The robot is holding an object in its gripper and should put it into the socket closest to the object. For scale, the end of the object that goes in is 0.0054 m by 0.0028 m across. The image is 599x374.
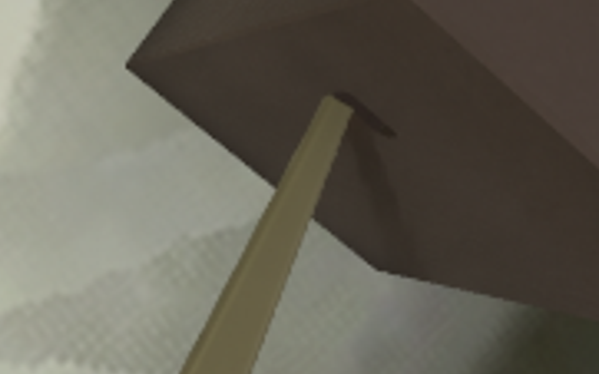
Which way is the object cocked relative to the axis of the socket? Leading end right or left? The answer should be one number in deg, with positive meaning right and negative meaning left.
-11

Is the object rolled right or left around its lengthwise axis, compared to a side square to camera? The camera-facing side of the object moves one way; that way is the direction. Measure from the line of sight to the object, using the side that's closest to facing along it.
Right

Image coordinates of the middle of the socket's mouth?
(365, 114)

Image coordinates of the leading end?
(338, 102)

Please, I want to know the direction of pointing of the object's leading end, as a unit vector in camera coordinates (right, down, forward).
[0.41, -0.90, 0.11]

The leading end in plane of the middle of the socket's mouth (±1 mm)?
Yes

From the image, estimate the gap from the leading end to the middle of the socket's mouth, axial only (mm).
0.9

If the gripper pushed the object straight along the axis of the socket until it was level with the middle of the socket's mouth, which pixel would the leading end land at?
(344, 94)

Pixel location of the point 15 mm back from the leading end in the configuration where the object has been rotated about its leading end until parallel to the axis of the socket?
(234, 246)
